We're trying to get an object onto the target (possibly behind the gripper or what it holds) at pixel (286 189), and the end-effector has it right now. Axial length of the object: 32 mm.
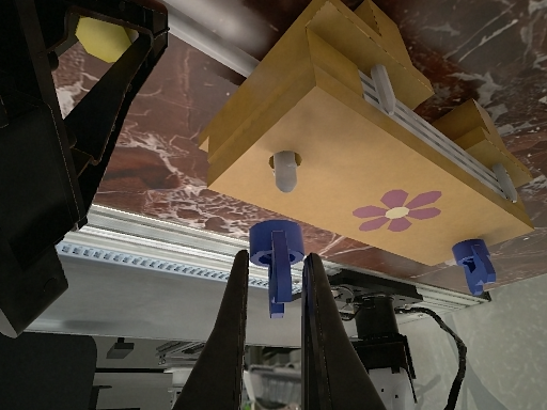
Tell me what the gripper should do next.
Swing the object's back end 3° to the near side, pivoting on its leading end. Move the object 6.0 mm right and 4.0 mm to the near side. Then push it straight on.
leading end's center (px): (275, 229)
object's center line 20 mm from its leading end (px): (278, 278)
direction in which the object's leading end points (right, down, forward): [-0.05, -0.89, 0.46]
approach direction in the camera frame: [-0.05, -0.86, 0.51]
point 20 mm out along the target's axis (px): (290, 232)
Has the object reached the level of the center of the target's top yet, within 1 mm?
no
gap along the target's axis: 16.2 mm
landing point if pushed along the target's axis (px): (273, 195)
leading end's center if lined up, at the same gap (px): (289, 224)
